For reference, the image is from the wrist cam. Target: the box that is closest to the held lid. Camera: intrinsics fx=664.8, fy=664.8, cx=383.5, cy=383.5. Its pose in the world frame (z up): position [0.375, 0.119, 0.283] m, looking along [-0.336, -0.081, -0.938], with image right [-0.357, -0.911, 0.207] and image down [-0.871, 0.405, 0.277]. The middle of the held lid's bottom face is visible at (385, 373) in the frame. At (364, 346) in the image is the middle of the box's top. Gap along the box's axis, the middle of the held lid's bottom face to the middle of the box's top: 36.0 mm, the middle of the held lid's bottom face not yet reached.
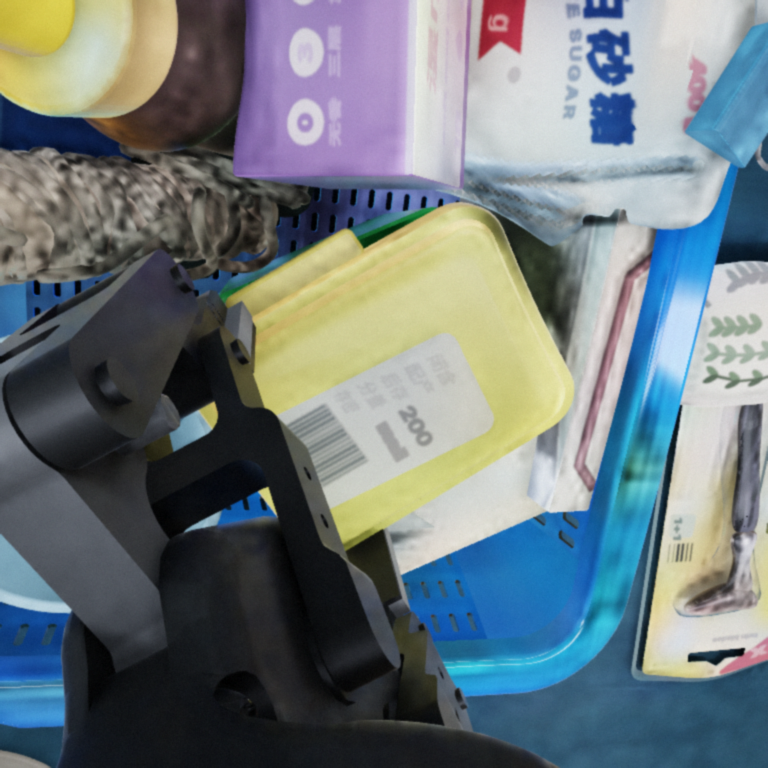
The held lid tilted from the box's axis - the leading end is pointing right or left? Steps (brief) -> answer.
Leading end at (385, 373)
10 mm back along its center line: (395, 386)
If it were straight, that would be at (393, 383)
The difference has a component of 1.6 px right
At about 3.81 px/mm, that's 1.6 / 3.81 = 0.4 mm
Its rear end leans asin(0.4 / 10) = 2° that way, so its leading end points left
=> Left
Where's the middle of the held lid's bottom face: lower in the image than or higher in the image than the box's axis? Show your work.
Leading end at (385, 373), box at (364, 346)
Gap along the axis ≈ 36.0 mm
Pushed straight on, it lands at (362, 344)
Its miss has a component of 2.6 px up in the image
Scale that way ≈ 3.03 px/mm
Offset = 2.6 / 3.03 = 0.9 mm
=> Higher
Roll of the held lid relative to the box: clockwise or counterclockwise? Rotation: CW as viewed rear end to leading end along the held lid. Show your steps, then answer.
Across its leading end, its midline runs from (240, 461) to (527, 287)
Matched to the box, that would run from (229, 443) to (533, 306)
So it's rolled about 8° counterclockwise
=> Counterclockwise
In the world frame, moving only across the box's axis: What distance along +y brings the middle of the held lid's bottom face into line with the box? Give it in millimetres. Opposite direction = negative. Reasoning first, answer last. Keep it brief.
Move right ≈ 0.9 mm, along [-0.37, -0.93, 0.00]
Move down in the image ≈ 0.9 mm, along [-0.93, 0.37, 0.00]
y: 0.9 × -0.93 + 0.9 × 0.37 = -0.5 mm
=> -0.5
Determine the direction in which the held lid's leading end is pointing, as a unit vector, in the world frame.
[0.08, 0.02, -1.00]
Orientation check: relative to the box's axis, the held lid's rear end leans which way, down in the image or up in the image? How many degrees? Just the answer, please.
4 degrees down
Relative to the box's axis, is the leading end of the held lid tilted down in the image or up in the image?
Up
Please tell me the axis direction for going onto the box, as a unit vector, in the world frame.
[0.00, 0.00, -1.00]
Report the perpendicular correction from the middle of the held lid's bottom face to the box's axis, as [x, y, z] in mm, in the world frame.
[-1.1, -0.6, 0.0]
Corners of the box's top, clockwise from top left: (195, 303), (449, 196), (512, 384), (286, 486)
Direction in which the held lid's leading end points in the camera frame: [-0.25, -0.34, 0.91]
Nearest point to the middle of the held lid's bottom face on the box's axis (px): (388, 376)
